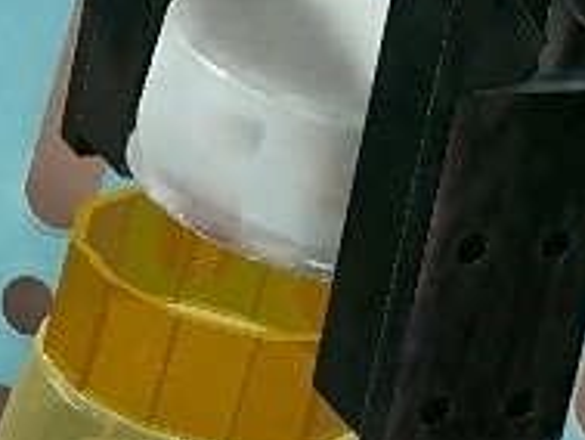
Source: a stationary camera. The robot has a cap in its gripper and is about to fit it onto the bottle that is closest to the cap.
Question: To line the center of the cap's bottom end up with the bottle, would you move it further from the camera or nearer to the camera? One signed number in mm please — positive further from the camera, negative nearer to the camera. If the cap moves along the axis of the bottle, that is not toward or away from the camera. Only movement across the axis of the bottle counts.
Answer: -1.1
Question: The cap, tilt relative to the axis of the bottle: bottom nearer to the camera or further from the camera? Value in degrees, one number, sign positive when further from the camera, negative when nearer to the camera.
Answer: -1
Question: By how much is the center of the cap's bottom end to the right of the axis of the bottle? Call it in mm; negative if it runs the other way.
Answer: 6.4
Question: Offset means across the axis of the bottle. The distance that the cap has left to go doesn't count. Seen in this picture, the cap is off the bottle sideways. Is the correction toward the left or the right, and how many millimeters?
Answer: Toward the left, 6.4 mm
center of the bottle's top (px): [232, 261]
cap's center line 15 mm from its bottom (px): [355, 65]
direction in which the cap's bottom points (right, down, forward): [-0.25, 0.90, 0.37]
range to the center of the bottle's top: 51.9 cm
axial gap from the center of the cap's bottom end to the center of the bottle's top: 8.3 mm
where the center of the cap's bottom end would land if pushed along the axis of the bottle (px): [295, 275]
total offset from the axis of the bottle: 6.5 mm
